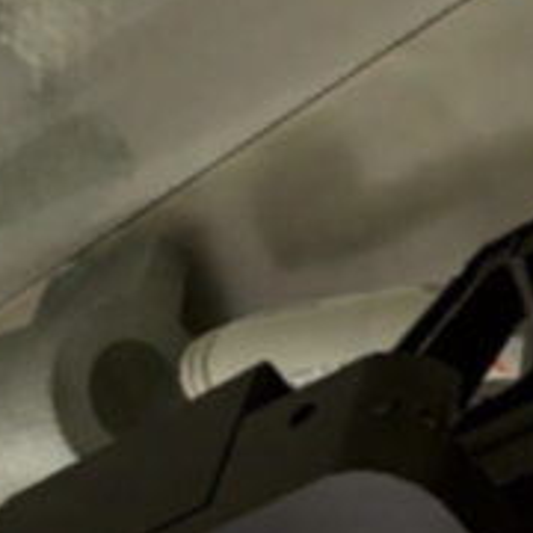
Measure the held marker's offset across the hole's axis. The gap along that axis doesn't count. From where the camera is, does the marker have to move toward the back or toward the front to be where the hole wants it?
front

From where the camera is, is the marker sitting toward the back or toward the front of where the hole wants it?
back

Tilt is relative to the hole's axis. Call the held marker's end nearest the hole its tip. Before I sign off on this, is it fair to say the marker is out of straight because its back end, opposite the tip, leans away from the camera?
No

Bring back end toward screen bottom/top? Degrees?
Toward screen top, 2°

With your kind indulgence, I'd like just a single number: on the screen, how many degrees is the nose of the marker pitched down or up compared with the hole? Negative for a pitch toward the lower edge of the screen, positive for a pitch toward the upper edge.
+2°

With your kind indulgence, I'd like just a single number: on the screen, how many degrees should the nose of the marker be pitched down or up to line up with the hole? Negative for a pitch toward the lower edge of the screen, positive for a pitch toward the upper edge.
-2°
